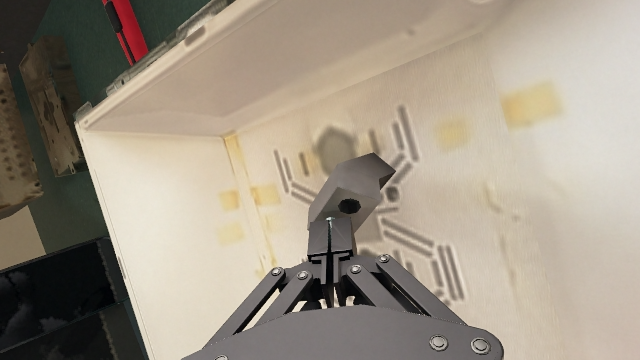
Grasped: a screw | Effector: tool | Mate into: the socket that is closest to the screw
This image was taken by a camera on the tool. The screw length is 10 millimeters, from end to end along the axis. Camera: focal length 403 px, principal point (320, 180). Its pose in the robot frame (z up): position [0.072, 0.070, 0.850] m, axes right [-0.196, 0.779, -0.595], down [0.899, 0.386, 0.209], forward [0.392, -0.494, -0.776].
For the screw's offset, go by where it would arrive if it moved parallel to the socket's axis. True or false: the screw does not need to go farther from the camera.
True

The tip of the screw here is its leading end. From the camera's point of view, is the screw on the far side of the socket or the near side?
The far side

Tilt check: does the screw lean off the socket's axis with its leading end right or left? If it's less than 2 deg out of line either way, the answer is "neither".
left

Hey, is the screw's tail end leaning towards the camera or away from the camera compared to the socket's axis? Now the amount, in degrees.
Unclear from this view: somewhere between 14 deg towards and 16 deg away. A closer look or another angle would help.

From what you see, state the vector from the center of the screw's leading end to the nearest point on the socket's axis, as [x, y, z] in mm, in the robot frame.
[-7.1, 6.6, -2.0]

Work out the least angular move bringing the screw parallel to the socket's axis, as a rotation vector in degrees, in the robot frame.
[8, -4, -1]
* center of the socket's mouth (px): (349, 206)
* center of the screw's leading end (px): (330, 219)
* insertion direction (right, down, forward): [0.04, -0.69, 0.72]
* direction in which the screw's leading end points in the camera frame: [-0.10, -0.74, 0.67]
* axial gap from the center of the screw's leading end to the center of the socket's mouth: 2.1 mm
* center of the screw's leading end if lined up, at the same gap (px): (349, 210)
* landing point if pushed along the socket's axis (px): (330, 216)
